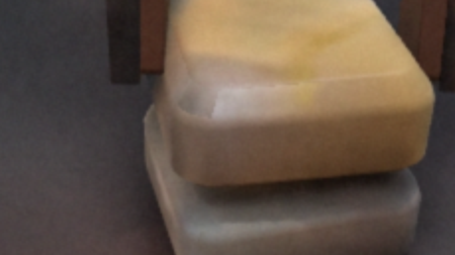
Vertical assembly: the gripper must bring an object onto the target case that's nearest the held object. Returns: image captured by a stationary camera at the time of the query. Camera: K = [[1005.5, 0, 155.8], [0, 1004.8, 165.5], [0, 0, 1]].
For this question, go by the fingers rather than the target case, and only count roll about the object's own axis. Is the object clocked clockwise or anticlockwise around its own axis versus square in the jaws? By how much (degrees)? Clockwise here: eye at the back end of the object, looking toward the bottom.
anticlockwise, 12 degrees
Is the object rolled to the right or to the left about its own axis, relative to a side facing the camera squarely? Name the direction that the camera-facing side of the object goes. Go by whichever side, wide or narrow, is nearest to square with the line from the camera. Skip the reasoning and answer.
right
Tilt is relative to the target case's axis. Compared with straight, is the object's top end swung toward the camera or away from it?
The top end is swung away from the camera.
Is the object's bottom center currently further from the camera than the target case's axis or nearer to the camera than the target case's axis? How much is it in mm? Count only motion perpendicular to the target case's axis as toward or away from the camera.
nearer, 0.6 mm
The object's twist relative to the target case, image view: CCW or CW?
CW
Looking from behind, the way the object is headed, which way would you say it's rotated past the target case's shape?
Clockwise.
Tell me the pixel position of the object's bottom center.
[276, 112]
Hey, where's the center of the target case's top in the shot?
[276, 129]
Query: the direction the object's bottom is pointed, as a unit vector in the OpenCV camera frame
[0.01, 0.81, 0.58]
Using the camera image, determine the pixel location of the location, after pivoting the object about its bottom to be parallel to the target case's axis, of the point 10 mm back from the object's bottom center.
[280, 50]
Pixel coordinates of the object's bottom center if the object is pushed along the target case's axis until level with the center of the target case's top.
[275, 132]
